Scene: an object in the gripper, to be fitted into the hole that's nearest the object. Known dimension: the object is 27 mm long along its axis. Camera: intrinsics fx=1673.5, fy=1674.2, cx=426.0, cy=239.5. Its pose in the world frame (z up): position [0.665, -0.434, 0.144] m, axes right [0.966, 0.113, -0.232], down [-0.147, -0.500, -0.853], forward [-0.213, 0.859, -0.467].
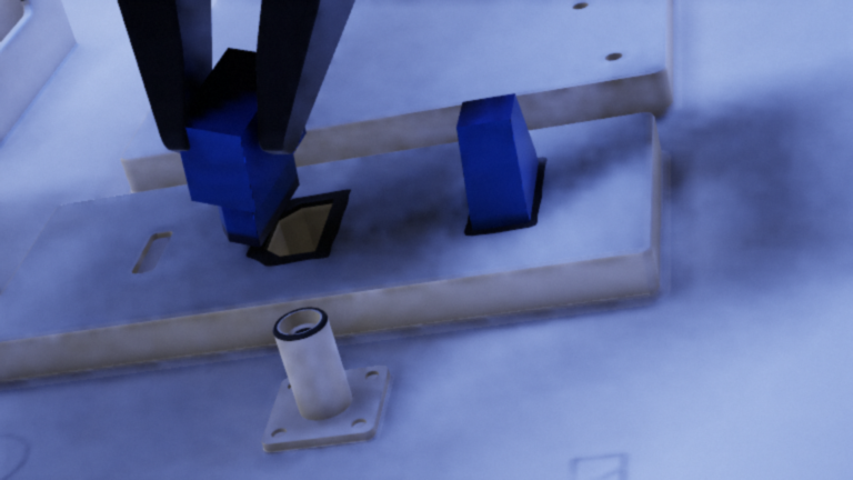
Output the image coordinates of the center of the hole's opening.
[299, 227]

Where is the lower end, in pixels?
[259, 211]

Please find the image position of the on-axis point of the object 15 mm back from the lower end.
[245, 145]

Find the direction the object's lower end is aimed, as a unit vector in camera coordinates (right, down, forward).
[0.09, 0.73, 0.68]

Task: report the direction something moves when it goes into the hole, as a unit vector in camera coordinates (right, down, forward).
[0.23, 0.85, 0.47]

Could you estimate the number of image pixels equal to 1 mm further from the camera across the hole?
2.5

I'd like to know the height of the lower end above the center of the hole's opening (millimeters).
4 mm

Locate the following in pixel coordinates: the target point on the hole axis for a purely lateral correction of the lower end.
[293, 207]

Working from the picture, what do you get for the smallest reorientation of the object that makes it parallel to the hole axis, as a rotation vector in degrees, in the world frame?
[-13, -10, 0]

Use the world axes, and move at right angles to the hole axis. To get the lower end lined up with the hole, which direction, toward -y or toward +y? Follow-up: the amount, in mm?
0 mm

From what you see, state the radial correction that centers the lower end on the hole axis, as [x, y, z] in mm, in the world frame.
[6.3, -0.4, 0.0]

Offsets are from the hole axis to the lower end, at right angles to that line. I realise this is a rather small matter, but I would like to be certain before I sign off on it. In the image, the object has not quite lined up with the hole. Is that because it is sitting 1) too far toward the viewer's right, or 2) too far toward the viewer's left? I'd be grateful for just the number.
2

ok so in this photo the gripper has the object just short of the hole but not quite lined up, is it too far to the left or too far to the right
too far to the left

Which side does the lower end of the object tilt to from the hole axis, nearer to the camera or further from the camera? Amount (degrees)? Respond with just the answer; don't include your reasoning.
Further, 16 deg

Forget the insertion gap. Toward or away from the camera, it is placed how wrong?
Too far away from the camera

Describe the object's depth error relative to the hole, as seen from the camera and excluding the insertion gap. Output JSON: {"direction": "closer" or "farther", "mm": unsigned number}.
{"direction": "farther", "mm": 2}

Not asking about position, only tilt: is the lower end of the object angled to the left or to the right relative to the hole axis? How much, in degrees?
Left, 5 deg

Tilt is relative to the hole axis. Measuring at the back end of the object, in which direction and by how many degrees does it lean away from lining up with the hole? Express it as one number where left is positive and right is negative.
-5°
